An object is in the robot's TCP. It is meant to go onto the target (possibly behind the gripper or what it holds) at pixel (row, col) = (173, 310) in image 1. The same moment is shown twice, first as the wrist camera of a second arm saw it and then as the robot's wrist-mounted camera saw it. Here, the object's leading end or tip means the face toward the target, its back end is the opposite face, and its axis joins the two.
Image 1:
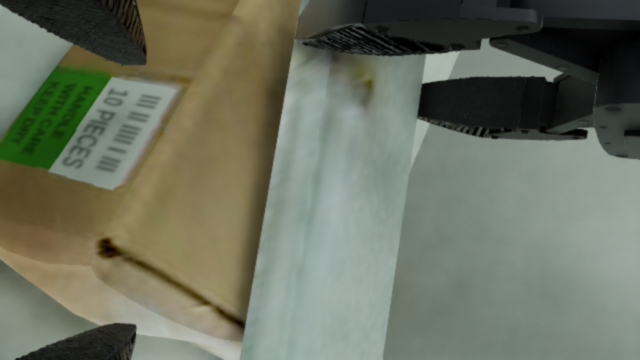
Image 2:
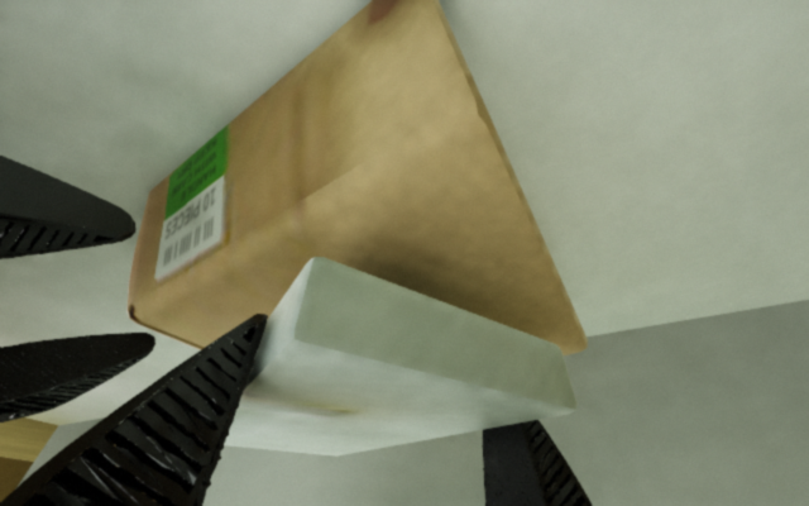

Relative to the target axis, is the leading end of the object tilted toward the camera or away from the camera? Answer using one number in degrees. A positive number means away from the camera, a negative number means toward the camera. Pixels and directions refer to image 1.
0

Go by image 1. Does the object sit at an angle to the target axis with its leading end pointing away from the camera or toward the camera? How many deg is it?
0°

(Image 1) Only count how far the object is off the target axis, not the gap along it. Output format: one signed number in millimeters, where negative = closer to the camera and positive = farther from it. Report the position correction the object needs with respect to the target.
16.8

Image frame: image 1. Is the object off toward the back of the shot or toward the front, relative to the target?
Toward the front

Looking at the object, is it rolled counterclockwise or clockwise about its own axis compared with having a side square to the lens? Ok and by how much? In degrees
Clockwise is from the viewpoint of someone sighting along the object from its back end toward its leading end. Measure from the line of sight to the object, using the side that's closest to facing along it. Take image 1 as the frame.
Clockwise, 7°

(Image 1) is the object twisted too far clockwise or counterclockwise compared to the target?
counterclockwise
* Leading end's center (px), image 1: (328, 182)
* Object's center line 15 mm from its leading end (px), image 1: (355, 185)
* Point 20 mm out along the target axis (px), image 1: (342, 173)
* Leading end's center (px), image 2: (336, 380)
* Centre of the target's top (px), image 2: (375, 339)
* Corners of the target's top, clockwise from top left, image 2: (129, 323), (478, 124), (586, 352), (342, 409)
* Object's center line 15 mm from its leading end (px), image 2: (330, 415)
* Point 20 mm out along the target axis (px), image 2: (373, 376)
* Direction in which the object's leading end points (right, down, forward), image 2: [0.03, -0.78, 0.62]
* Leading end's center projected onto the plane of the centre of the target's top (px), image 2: (342, 337)
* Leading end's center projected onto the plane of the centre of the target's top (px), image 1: (291, 183)
